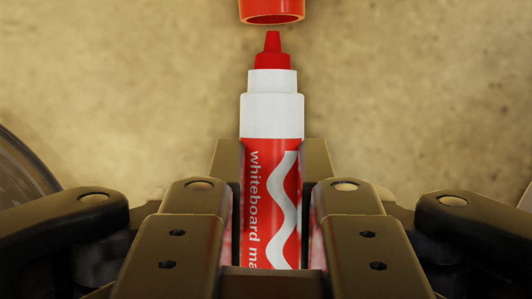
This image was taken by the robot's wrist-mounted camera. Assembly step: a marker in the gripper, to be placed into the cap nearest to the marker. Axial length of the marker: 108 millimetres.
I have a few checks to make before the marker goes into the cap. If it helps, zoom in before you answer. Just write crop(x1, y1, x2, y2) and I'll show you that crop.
crop(170, 0, 390, 220)
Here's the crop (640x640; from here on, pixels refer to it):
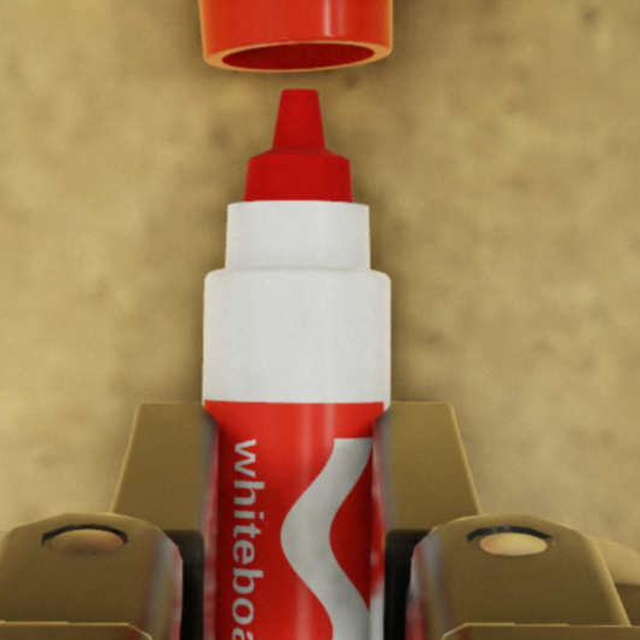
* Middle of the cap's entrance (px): x=298, y=56
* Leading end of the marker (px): x=299, y=91
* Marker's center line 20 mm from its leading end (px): x=297, y=320
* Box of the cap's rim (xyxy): [221, 42, 374, 69]
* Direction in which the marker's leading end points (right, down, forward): [0.01, -1.00, -0.05]
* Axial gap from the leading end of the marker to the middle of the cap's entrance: 2.9 mm
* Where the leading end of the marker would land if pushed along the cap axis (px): x=298, y=57
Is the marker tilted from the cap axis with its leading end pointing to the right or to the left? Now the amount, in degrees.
3° right
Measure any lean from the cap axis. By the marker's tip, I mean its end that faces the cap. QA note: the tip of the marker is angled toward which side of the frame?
Right
